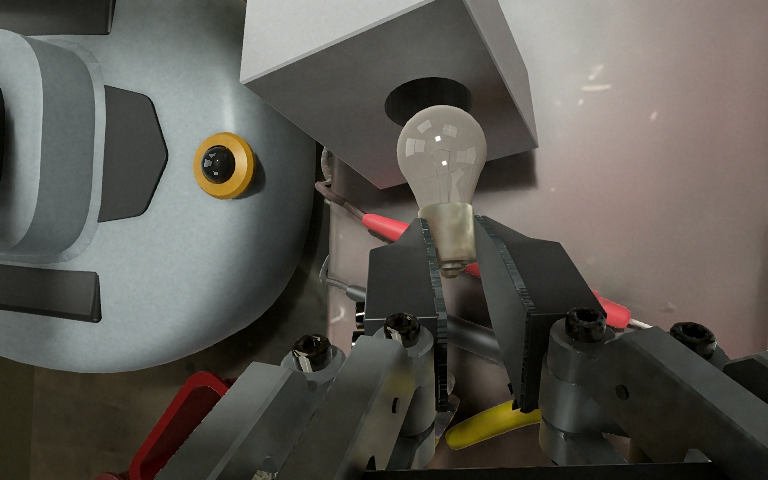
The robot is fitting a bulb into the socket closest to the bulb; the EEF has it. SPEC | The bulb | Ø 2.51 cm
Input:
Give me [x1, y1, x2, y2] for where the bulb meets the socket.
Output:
[240, 0, 540, 300]
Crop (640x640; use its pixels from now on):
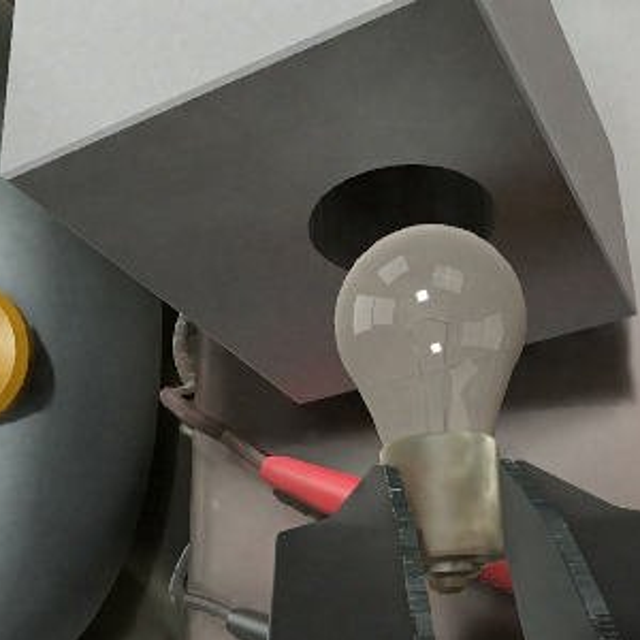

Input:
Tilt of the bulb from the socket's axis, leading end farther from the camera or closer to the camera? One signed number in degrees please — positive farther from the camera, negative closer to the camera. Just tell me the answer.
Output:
-10

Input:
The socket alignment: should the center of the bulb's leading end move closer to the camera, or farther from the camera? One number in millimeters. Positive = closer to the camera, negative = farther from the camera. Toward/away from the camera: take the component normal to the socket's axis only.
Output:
-2.1

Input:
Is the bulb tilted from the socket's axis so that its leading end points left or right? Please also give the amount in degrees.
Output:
0°

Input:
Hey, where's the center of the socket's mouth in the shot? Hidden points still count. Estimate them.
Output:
[401, 225]

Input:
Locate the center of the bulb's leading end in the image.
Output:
[423, 233]

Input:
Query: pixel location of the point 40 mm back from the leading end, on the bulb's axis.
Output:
[444, 527]

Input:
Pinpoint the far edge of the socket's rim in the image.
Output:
[405, 276]

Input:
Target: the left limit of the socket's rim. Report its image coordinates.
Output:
[308, 234]

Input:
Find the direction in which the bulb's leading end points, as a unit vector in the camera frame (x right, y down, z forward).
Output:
[-0.05, -0.98, 0.18]

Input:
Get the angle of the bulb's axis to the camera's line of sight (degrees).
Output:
65°

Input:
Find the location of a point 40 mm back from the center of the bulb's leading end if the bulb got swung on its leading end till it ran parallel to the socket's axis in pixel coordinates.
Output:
[443, 513]

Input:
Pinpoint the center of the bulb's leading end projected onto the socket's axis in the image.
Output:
[402, 245]

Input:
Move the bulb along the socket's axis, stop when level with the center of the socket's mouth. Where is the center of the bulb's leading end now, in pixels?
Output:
[421, 214]

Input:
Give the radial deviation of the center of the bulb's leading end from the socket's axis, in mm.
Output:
3.5 mm
